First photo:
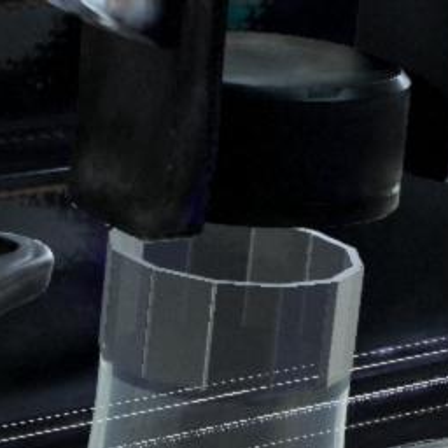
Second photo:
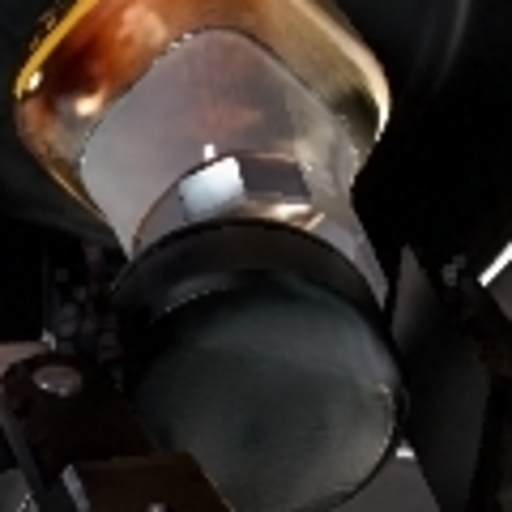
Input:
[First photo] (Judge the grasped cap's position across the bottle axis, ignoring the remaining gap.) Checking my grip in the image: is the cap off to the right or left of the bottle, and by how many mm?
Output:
Right, 0.9 mm
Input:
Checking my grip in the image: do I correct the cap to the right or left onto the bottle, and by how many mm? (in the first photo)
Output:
Left, 0.9 mm
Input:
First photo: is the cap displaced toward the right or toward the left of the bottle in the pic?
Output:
toward the right
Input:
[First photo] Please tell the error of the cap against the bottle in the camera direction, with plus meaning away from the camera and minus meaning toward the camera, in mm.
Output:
+4.4 mm
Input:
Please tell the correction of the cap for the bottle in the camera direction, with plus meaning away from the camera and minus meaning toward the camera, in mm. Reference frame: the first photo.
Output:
-4.4 mm
